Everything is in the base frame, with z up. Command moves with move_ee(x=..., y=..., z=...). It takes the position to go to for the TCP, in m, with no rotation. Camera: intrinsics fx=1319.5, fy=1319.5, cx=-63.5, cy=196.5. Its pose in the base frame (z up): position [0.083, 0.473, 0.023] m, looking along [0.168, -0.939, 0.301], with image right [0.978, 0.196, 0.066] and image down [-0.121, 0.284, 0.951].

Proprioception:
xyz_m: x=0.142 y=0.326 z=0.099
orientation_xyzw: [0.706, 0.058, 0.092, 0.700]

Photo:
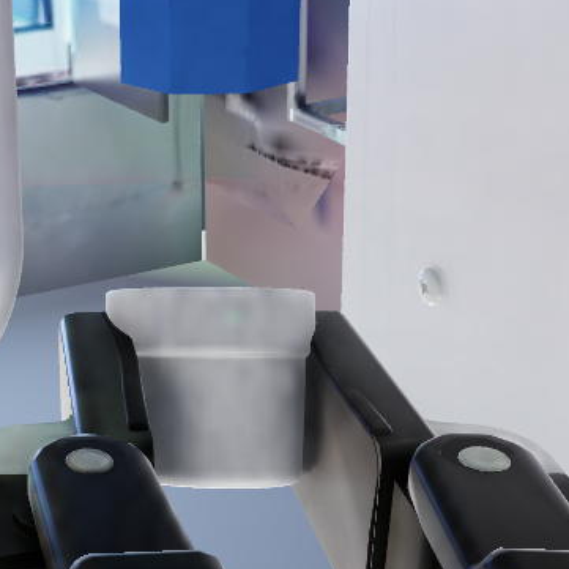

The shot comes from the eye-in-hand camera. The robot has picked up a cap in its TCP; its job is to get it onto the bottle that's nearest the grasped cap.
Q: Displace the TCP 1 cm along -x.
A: move_ee(x=0.132, y=0.326, z=0.099)
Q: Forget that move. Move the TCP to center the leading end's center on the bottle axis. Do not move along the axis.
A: move_ee(x=0.139, y=0.335, z=0.099)
